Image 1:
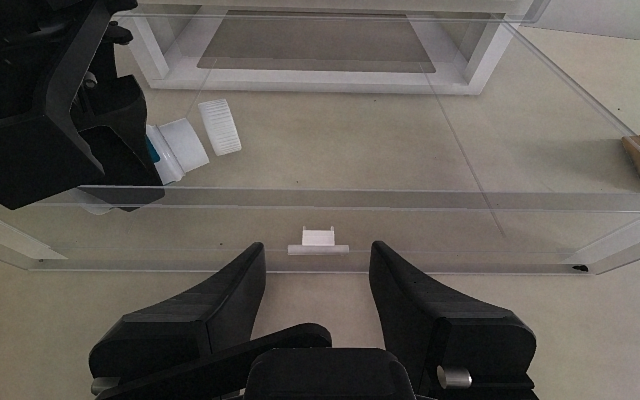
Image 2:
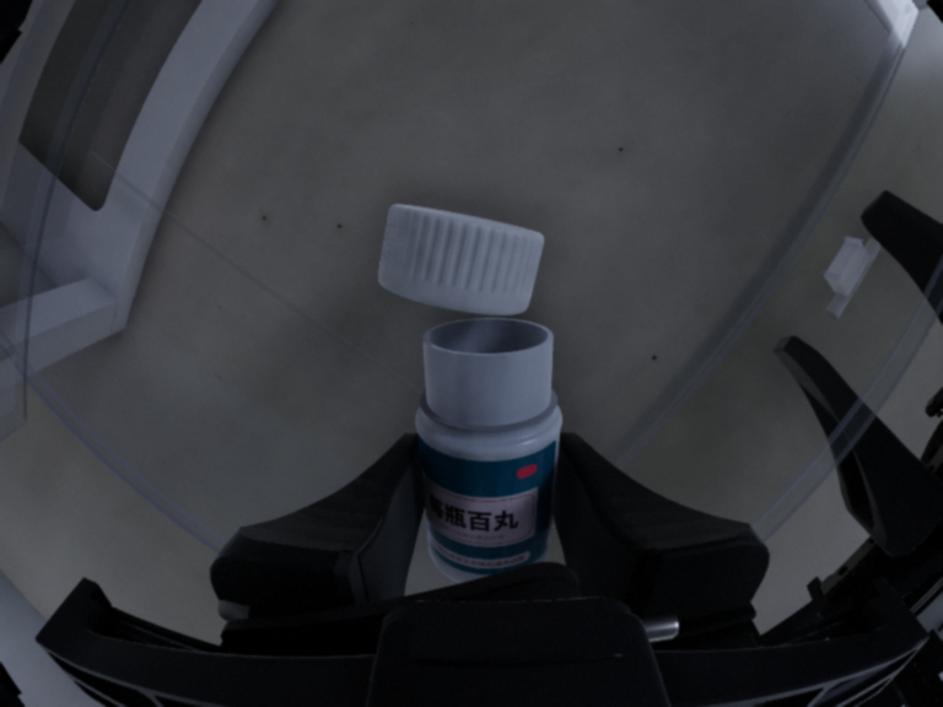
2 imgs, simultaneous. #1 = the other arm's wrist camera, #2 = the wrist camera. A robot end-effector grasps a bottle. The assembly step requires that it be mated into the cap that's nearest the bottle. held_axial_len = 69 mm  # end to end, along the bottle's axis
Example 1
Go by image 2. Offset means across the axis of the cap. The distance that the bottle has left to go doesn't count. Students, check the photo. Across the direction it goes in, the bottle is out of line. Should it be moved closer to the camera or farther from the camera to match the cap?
Farther
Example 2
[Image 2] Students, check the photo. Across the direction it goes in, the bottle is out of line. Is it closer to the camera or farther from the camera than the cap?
Closer
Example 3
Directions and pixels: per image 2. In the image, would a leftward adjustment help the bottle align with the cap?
Yes
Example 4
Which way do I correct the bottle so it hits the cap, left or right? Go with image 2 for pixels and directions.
left
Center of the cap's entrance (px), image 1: (208, 130)
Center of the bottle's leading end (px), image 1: (197, 140)
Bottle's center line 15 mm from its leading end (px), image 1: (174, 149)
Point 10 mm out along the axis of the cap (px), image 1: (193, 134)
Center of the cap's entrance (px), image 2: (453, 291)
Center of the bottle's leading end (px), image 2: (487, 333)
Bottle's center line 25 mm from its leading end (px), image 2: (488, 427)
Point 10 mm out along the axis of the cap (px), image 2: (445, 331)
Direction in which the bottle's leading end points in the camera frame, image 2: [-0.02, -0.95, -0.33]
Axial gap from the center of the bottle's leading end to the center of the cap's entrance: 8.0 mm
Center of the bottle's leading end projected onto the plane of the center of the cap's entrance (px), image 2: (495, 301)
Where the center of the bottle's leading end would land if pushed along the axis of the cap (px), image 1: (209, 137)
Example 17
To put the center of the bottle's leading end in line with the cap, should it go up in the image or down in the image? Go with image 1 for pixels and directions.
Up
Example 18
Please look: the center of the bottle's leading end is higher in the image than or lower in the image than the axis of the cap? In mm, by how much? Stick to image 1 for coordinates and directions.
4.6 mm lower
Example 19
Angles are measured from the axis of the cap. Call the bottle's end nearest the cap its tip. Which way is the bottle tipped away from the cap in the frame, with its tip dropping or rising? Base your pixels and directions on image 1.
rising
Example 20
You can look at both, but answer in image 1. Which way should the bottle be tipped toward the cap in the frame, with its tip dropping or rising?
dropping
